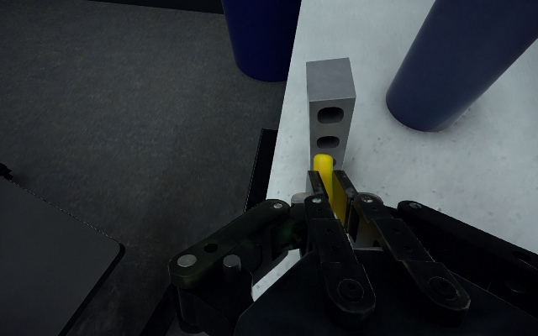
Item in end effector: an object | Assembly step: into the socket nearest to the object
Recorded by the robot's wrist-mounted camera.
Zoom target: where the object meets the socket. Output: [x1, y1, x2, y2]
[280, 120, 380, 220]
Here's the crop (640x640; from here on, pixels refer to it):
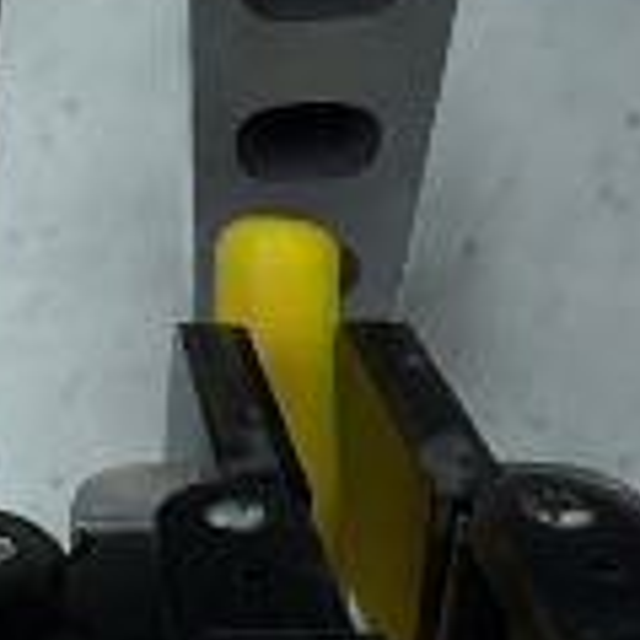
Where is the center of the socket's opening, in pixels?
(306, 144)
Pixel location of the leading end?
(277, 227)
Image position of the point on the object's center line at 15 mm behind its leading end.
(276, 368)
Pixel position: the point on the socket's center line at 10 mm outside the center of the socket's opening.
(316, 229)
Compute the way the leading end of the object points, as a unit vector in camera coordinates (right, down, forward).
[0.06, -0.96, 0.27]
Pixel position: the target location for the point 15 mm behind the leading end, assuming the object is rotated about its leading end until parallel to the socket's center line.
(290, 357)
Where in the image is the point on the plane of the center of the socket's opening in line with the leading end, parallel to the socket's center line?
(272, 178)
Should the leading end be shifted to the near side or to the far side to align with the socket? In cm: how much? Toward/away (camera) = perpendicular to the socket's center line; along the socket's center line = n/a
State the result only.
Near side, 0.6 cm
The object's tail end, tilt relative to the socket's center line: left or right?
Left
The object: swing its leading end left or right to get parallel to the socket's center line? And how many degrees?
Left, 6°
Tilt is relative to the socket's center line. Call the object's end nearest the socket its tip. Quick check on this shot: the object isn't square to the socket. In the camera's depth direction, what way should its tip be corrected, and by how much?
Away from the camera, 12°
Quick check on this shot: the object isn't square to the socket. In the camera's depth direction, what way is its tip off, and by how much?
Toward the camera, 12°
